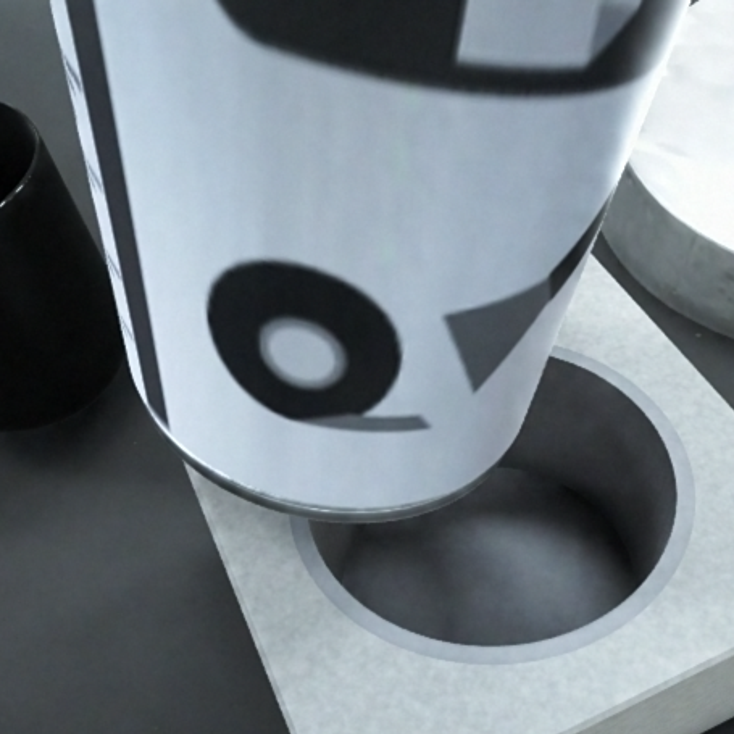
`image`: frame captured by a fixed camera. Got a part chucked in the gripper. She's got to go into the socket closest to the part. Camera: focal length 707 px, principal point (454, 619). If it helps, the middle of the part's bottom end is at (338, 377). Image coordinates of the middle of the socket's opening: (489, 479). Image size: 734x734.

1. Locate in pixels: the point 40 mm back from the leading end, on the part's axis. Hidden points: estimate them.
(369, 37)
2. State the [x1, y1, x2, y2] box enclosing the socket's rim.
[307, 348, 676, 646]
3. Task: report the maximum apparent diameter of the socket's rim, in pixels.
370 px
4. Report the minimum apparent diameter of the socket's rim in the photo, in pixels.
296 px
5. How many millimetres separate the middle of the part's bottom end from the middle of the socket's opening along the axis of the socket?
10.5 mm
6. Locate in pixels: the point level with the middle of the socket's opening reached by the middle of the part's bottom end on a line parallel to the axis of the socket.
(350, 429)
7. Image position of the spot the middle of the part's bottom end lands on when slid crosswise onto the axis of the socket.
(490, 429)
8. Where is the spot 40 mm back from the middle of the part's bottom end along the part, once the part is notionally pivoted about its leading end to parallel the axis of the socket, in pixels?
(257, 37)
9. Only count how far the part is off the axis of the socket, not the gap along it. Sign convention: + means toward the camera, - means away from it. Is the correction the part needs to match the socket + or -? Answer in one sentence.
The correction is +.
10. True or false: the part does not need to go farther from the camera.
True
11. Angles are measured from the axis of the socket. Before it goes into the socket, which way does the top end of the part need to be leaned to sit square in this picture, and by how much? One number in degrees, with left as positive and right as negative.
14°
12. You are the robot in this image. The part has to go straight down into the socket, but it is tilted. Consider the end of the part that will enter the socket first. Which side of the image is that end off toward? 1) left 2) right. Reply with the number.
1
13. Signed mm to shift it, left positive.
-19.7 mm
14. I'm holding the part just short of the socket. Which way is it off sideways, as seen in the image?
Left.
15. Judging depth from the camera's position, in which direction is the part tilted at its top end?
Away from the camera's position
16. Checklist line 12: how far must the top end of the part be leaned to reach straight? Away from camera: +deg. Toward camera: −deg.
-2°
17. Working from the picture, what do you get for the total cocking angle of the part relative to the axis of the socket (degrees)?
15 degrees
